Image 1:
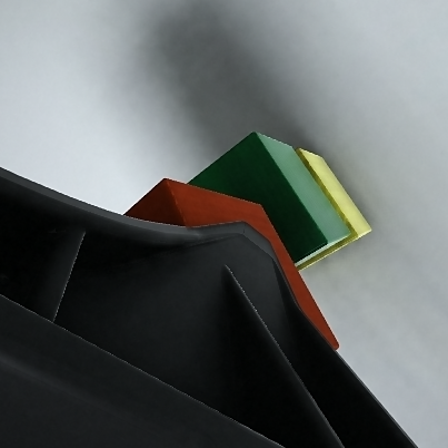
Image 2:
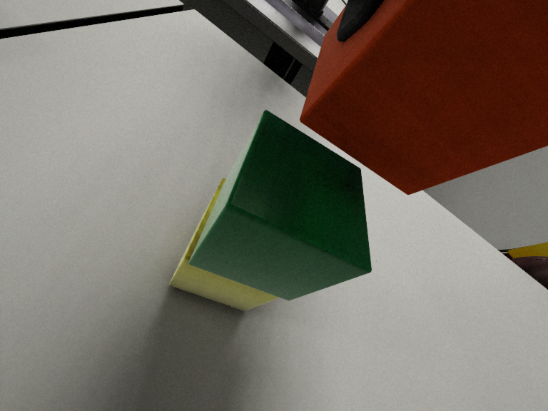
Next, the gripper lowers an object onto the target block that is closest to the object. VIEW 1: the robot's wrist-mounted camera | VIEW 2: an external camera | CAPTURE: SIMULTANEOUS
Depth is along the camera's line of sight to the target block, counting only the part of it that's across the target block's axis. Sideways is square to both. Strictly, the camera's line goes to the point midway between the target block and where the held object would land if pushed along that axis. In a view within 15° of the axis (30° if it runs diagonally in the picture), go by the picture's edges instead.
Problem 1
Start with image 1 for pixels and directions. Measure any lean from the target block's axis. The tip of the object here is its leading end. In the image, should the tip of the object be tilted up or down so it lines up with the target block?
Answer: up
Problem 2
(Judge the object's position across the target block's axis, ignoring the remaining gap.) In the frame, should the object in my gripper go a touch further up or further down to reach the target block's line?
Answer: up
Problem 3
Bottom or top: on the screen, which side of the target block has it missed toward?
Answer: bottom
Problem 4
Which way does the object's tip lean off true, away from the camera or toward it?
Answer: Toward
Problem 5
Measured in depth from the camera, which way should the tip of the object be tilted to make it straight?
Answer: Away from the camera
